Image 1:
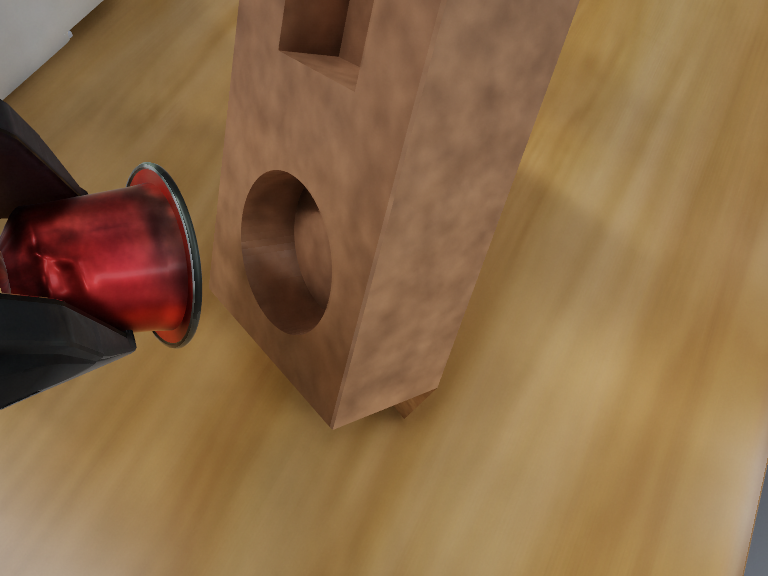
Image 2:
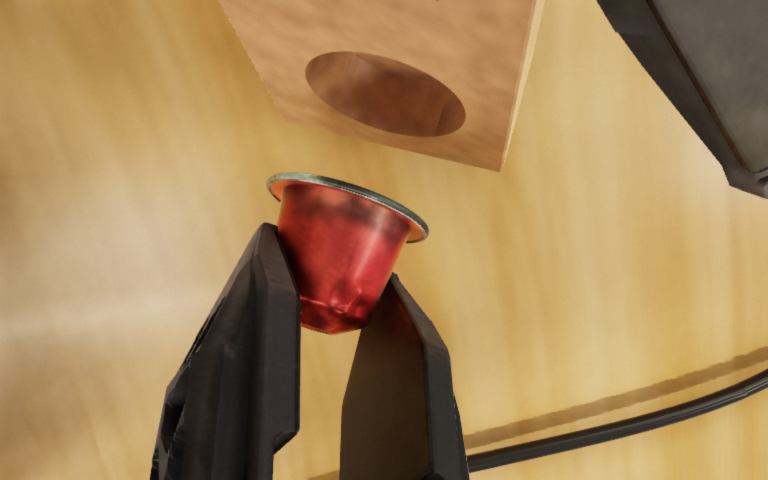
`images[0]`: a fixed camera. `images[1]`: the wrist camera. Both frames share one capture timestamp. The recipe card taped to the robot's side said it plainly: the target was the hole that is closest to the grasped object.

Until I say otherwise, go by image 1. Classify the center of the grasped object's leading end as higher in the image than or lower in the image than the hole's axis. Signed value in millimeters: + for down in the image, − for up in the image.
-3.1
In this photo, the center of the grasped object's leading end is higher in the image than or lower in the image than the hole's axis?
higher
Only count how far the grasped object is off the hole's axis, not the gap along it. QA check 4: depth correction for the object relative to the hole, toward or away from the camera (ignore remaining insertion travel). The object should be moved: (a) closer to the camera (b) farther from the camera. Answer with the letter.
b
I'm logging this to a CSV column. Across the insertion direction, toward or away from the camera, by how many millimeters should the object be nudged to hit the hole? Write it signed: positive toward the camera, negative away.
-2.7
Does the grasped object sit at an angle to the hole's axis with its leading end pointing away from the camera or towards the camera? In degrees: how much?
towards, 1°
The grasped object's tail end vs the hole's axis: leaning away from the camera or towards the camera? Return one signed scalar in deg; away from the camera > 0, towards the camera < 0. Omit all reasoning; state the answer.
1
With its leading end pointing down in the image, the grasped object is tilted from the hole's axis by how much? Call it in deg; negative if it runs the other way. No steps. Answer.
0
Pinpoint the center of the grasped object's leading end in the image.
(163, 256)
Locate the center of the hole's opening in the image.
(282, 254)
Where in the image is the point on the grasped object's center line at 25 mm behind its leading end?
(20, 276)
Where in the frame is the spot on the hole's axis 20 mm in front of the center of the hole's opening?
(201, 266)
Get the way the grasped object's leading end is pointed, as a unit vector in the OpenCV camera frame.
[0.75, -0.17, 0.64]
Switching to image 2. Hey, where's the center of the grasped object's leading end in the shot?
(348, 206)
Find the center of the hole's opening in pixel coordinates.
(384, 98)
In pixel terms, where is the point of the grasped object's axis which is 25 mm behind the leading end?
(313, 315)
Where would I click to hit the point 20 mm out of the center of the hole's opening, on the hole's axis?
(360, 176)
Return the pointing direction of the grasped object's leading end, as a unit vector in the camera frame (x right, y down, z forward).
[0.29, -0.93, 0.22]
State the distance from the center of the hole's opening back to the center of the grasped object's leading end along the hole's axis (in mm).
28.7 mm
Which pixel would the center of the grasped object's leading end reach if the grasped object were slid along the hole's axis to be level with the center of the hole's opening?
(385, 90)
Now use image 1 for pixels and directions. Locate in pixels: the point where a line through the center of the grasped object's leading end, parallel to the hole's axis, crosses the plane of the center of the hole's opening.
(285, 240)
